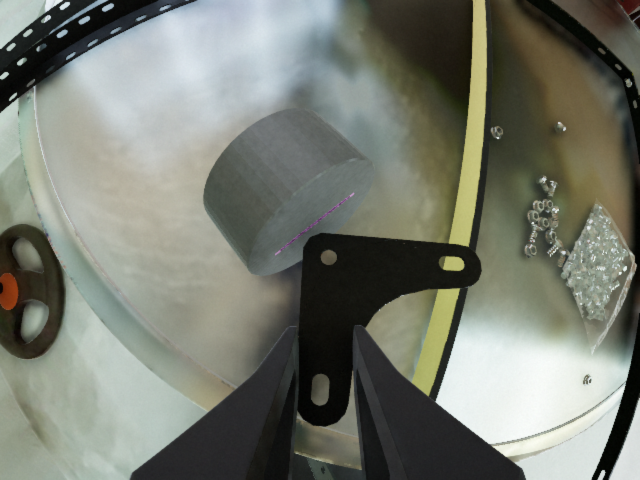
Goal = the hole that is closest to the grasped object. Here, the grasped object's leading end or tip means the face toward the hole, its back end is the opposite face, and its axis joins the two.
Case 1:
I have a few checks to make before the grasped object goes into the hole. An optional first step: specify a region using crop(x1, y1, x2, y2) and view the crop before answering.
crop(230, 130, 510, 410)
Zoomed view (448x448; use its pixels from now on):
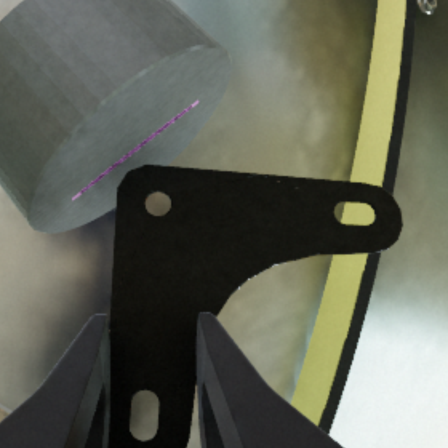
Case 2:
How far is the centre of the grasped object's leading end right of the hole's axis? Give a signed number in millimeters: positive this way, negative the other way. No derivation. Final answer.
-5.8
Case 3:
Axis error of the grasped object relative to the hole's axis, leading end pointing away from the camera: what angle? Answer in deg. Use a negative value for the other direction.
2
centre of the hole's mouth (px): (137,148)
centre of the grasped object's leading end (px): (127,171)
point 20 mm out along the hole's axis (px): (189,206)
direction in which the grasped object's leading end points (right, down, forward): [-0.66, -0.69, 0.31]
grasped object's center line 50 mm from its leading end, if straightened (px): (262,324)
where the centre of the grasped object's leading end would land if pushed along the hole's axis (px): (120,163)
